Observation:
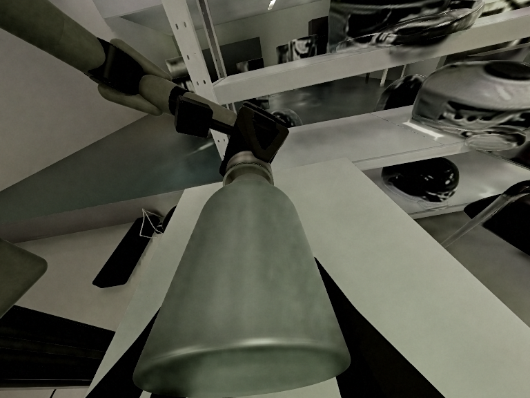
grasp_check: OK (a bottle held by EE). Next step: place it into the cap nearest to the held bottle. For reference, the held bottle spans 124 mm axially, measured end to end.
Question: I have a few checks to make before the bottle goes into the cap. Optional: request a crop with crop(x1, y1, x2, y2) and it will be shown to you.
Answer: crop(90, 88, 400, 398)
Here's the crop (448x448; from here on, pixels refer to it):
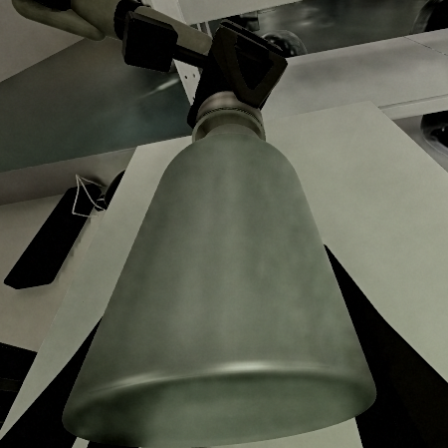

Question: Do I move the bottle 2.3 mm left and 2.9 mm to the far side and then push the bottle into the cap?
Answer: No. That move goes the wrong way. Tilt the bottle's back end 7 degrees to the far side, pivoting on its leading end. Shift the bottle 2.3 mm left and 2.9 mm to the near side. Then push it straight in.
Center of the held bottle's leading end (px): (232, 151)
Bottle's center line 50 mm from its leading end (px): (231, 203)
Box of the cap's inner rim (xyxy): [194, 112, 262, 167]
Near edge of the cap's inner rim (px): (230, 112)
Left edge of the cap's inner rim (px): (194, 141)
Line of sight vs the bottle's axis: 32 degrees
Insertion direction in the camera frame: [-0.05, -0.65, 0.76]
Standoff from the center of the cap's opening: 6.8 mm
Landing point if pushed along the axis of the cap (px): (232, 145)
